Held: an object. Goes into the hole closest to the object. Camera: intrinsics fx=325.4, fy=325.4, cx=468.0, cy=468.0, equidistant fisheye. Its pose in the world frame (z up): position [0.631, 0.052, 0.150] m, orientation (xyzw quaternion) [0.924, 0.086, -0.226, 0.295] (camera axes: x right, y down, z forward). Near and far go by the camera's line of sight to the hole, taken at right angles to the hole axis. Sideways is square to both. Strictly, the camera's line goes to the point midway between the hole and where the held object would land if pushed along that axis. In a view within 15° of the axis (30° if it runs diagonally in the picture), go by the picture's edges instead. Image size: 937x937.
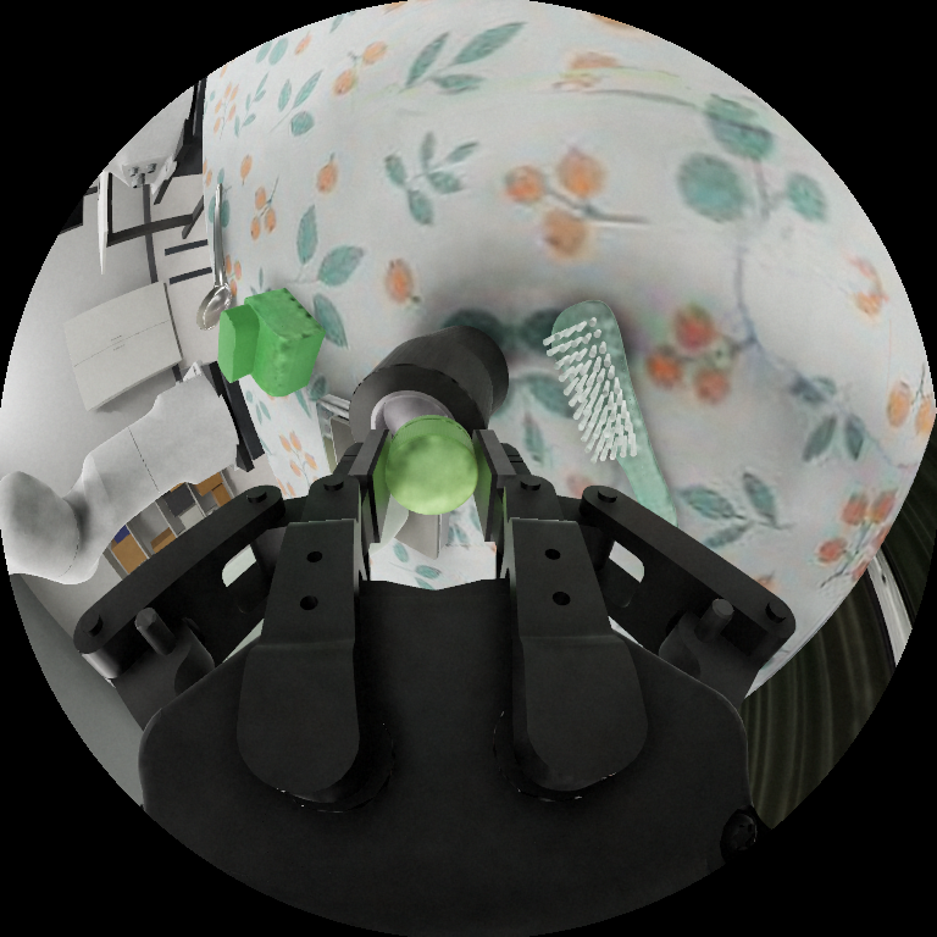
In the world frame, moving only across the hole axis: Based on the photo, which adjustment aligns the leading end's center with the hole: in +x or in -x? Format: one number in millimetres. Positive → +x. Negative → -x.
-9.9

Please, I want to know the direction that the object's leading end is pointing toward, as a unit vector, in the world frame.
[-0.56, -0.12, -0.82]

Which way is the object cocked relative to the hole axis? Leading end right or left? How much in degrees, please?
left, 9 degrees

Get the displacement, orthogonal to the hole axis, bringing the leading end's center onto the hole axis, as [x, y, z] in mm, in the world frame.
[-9.9, 0.3, 3.5]

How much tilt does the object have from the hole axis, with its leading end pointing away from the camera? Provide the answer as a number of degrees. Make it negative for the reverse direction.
16

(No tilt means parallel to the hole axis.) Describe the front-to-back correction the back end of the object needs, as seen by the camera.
Leaning away from the camera

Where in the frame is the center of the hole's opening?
(413, 431)

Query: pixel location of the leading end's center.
(431, 454)

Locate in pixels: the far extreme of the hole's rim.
(401, 460)

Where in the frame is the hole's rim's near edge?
(427, 399)

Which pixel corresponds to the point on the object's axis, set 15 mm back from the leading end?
(431, 475)

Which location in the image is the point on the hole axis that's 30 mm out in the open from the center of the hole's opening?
(388, 482)

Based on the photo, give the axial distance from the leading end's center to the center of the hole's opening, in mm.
12.8 mm

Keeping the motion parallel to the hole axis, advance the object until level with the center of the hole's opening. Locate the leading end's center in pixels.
(439, 434)
